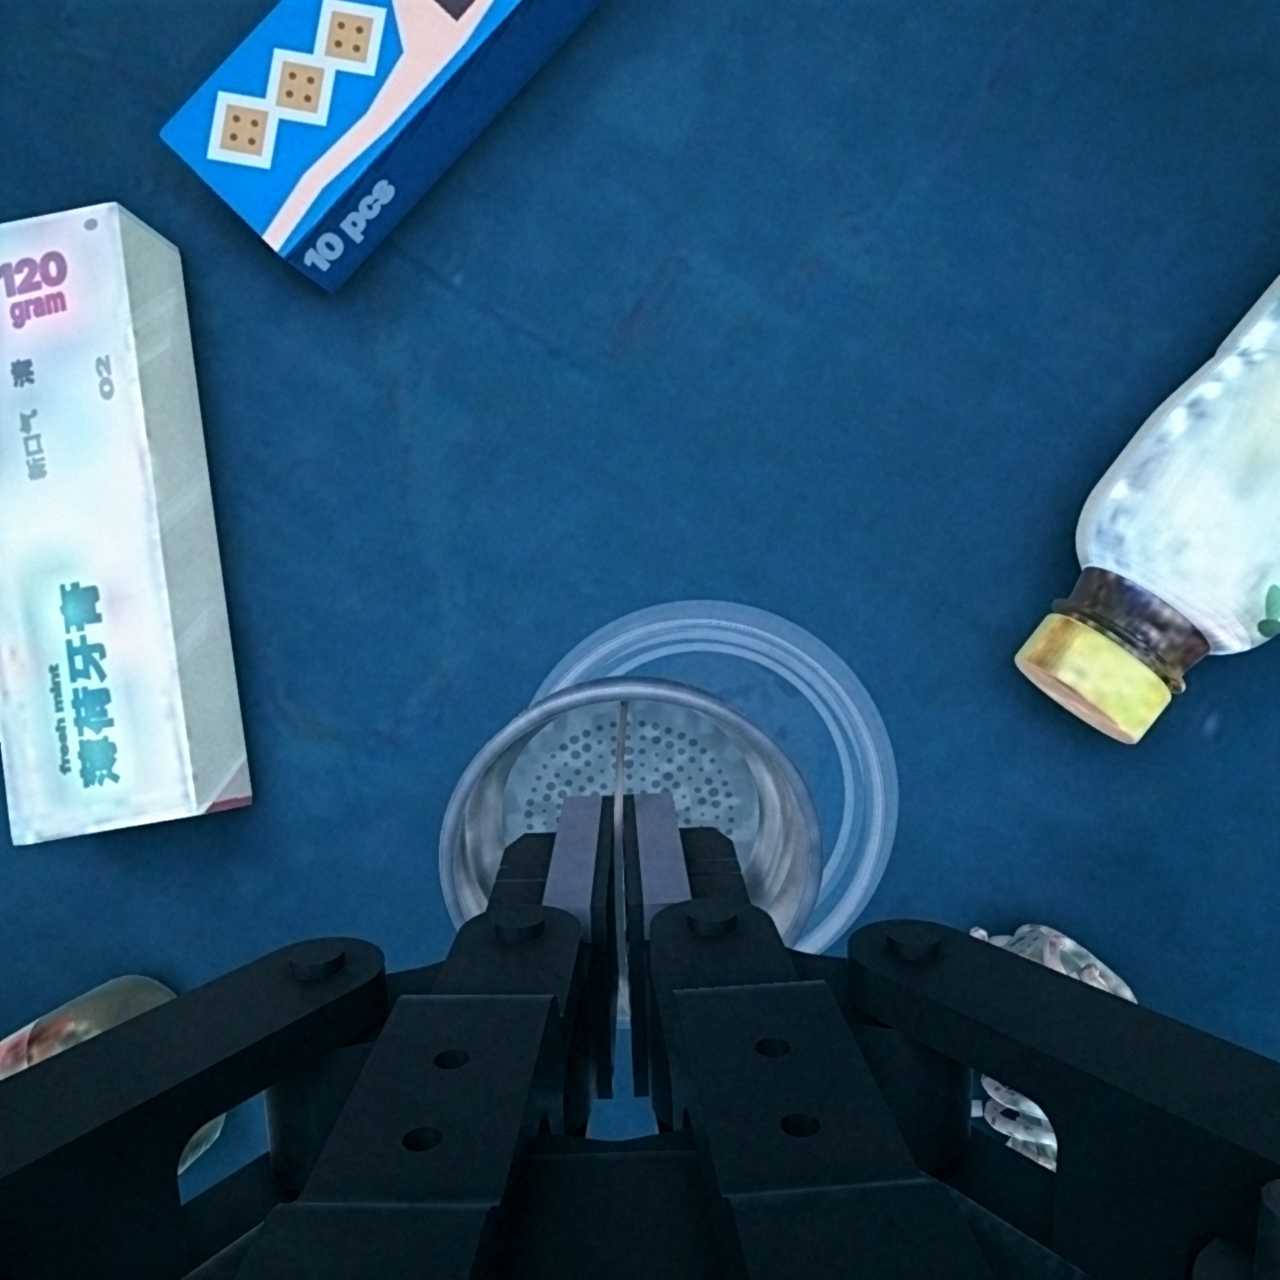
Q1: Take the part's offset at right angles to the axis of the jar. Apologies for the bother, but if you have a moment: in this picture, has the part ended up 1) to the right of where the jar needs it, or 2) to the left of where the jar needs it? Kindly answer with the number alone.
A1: 2
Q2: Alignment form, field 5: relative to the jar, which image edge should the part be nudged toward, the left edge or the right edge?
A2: Right edge
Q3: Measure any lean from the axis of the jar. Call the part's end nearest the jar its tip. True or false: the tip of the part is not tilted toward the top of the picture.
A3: False
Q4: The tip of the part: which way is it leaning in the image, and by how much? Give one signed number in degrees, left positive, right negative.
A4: 6°
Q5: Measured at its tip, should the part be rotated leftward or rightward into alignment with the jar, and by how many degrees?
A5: Rightward, 6°
